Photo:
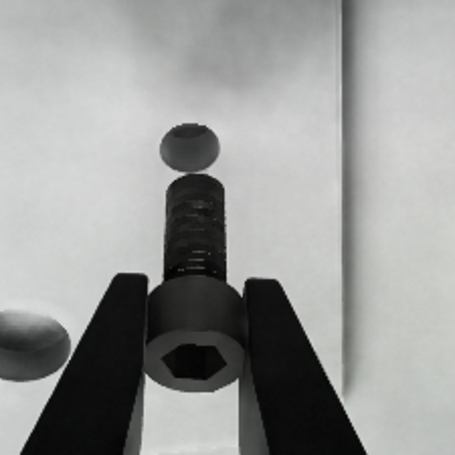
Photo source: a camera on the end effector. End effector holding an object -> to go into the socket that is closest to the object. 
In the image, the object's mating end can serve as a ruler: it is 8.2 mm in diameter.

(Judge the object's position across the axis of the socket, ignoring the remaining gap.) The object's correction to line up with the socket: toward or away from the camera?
Away
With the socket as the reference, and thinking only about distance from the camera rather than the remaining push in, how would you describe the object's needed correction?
Further from the camera
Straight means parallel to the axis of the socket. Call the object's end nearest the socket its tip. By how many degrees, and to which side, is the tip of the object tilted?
4° to the right
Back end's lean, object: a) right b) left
b
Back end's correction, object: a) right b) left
a
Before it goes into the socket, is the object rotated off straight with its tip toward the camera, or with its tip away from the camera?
It's rotated with its tip toward the camera.
